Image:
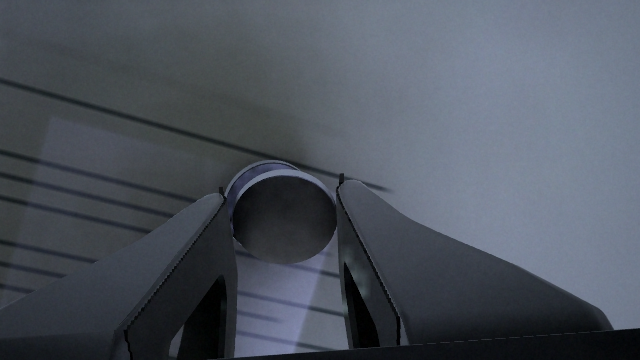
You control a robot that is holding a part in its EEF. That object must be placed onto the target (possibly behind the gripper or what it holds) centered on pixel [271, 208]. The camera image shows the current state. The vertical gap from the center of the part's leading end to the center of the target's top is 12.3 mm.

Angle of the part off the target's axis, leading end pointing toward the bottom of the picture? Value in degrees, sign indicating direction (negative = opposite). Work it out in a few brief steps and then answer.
Leading end at [284, 212]
10 mm back along its center line: [285, 241]
If it were straight, that would be at [297, 226]
The difference has a component of 14.0 px toward the bottom of the picture
At about 5.34 px/mm, that's 14.0 / 5.34 = 2.6 mm
Its rear end leans asin(2.6 / 10) = 15° that way, so its leading end points toward the top of the picture
=> -15
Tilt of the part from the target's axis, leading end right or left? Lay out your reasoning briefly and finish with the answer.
Leading end at [284, 212]
10 mm back along its center line: [285, 241]
If it were straight, that would be at [297, 226]
The difference has a component of 11.4 px left
At about 5.43 px/mm, that's 11.4 / 5.43 = 2.1 mm
Its rear end leans asin(2.1 / 10) = 12° that way, so its leading end points right
=> right
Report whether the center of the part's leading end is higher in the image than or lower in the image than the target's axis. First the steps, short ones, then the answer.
Leading end at [284, 212], target at [271, 208]
Gap along the axis ≈ 12.3 mm
Pushed straight on, it lands at [271, 197]
Its miss has a component of 11.0 px toward the top of the picture
Scale that way ≈ 4.66 px/mm
Offset = 11.0 / 4.66 = 2.4 mm
=> higher
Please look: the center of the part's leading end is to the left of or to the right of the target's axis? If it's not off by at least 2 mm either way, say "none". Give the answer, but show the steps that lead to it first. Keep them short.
Leading end at [284, 212], target at [271, 208]
Gap along the axis ≈ 12.3 mm
Pushed straight on, it lands at [271, 197]
Its miss has a component of 0.1 px left
Scale that way ≈ 4.73 px/mm
Offset = 0.1 / 4.73 = 0.0 mm
=> none
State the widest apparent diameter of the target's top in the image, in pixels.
96 px
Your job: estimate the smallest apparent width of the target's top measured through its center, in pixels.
89 px
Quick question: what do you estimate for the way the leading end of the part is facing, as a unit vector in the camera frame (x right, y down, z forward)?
[-0.06, -0.47, 0.88]
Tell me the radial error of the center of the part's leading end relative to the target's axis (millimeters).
2.4 mm
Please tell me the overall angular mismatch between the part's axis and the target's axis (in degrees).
20°
